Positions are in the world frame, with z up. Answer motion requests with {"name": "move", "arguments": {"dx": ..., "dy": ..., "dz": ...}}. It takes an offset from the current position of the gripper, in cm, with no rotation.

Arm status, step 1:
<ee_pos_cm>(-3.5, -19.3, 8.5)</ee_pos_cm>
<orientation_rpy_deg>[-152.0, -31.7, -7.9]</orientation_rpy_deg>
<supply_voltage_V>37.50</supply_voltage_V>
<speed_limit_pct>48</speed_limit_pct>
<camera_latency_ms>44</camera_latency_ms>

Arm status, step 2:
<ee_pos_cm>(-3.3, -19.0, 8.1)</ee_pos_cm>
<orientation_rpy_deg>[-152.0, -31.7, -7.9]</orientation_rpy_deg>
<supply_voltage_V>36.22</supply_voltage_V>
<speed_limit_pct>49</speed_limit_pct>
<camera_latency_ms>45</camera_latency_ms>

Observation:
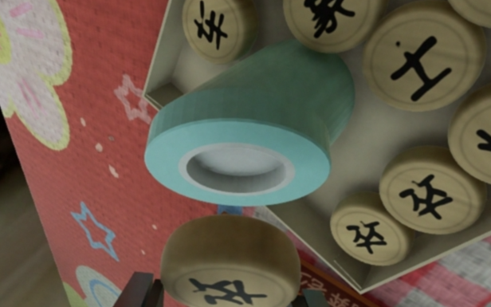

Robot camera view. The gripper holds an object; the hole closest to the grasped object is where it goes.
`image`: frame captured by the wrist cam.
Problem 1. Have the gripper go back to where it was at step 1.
{"name": "move", "arguments": {"dx": -0.2, "dy": -0.3, "dz": 0.4}}
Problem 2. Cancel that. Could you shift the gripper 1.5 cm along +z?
{"name": "move", "arguments": {"dx": 0.0, "dy": 0.0, "dz": 1.5}}
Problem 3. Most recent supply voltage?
36.22 V
